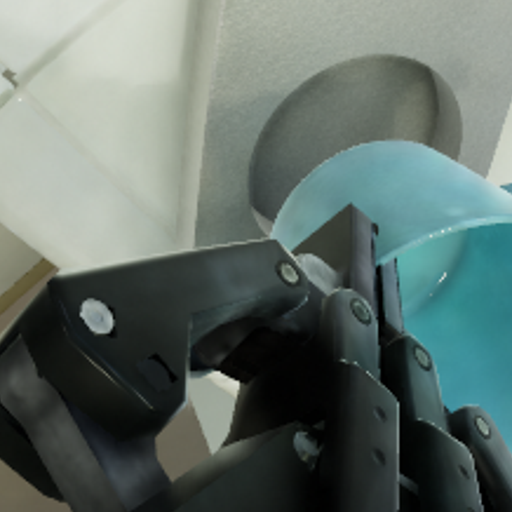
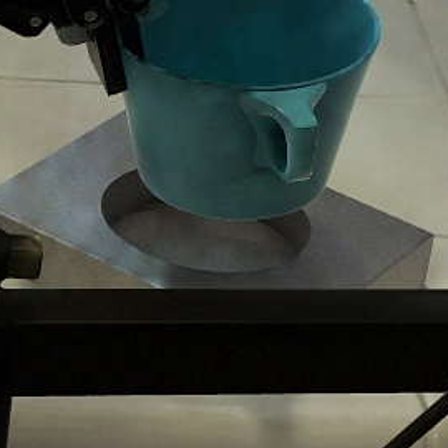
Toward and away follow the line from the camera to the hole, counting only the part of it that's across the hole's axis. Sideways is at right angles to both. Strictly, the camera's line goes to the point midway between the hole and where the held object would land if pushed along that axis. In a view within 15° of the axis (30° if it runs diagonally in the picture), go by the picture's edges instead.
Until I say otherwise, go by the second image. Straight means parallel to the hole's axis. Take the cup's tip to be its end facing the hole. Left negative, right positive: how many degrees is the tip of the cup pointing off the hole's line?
5°
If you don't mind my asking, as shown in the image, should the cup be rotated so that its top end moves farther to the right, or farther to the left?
Its top end should move 5° farther to the right.
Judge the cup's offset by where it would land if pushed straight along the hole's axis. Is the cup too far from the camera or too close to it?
Too close to the camera, by 9.4 mm.
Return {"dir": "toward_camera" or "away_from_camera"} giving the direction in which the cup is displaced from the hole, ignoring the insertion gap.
{"dir": "toward_camera"}
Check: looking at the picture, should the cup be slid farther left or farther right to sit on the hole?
Farther left
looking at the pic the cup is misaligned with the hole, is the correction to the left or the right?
to the left
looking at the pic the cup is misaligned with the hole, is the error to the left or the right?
to the right
